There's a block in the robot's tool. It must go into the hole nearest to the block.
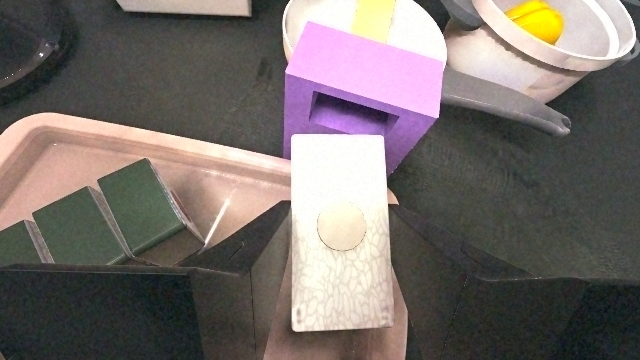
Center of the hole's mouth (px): (350, 118)
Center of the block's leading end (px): (334, 142)
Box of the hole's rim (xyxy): [308, 90, 399, 143]
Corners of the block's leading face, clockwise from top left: (291, 132), (384, 134), (370, 150), (291, 149)
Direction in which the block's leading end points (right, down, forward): [-0.02, -0.98, 0.20]
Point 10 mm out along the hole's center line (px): (346, 136)
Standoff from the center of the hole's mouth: 14 mm
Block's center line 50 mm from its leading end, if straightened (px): (301, 258)
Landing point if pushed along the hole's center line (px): (342, 116)
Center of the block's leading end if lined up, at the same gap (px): (343, 144)

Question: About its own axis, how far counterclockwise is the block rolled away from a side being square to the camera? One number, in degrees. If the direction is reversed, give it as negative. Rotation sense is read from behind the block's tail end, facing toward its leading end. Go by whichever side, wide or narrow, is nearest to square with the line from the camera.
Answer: -9

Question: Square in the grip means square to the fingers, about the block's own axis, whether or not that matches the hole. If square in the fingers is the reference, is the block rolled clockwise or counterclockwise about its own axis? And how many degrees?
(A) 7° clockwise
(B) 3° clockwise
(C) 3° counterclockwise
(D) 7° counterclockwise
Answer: B

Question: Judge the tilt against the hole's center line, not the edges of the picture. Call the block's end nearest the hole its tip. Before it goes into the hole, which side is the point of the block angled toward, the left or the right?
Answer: It's angled toward the left.

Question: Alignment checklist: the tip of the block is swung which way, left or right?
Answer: left

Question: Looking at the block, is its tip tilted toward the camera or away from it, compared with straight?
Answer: toward
